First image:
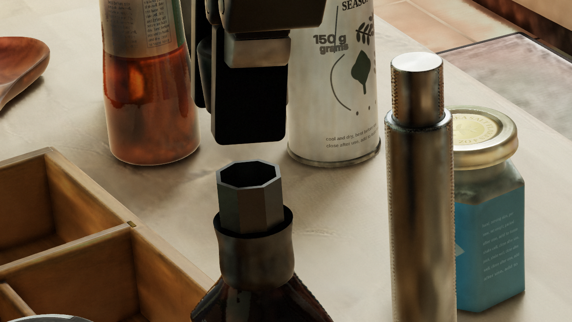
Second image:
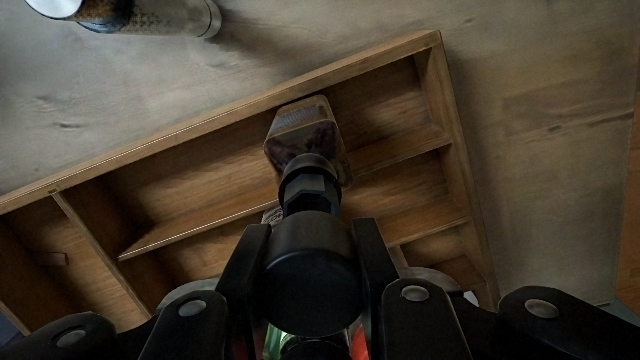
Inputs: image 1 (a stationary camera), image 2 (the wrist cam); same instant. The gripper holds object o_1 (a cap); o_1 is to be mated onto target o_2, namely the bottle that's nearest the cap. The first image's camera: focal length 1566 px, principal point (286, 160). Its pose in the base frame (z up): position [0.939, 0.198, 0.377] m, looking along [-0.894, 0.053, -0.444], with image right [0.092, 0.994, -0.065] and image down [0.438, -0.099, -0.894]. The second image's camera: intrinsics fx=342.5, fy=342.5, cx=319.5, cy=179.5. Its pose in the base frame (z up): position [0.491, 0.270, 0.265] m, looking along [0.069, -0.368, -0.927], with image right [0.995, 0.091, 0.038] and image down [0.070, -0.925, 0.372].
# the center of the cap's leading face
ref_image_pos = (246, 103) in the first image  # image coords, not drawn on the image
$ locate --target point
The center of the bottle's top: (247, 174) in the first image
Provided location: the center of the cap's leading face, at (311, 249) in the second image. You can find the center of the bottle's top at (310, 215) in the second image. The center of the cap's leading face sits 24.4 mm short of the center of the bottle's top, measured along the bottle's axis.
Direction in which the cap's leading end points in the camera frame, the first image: [0.07, 0.90, 0.43]
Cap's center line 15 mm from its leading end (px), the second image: (311, 282)
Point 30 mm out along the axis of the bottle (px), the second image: (312, 265)
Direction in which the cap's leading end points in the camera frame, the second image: [-0.02, -0.37, 0.93]
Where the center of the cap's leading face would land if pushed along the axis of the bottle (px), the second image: (310, 211)
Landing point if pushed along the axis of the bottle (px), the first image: (252, 173)
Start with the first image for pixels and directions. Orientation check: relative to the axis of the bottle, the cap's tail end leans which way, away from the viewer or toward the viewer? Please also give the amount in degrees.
1° away
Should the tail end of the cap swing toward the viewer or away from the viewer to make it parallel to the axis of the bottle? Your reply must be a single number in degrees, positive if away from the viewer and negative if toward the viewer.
-1
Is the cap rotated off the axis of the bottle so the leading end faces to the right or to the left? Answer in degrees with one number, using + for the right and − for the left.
0
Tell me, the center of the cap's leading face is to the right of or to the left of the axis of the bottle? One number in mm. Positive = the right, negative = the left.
1.6
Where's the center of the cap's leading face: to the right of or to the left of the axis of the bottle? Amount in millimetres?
1.6 mm right
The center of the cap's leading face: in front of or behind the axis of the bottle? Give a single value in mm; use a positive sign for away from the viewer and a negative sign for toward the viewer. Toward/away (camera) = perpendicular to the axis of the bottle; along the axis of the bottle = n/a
0.2
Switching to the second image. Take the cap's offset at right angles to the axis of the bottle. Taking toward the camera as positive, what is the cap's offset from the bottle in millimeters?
1.6 mm
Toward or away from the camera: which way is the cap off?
Toward the camera
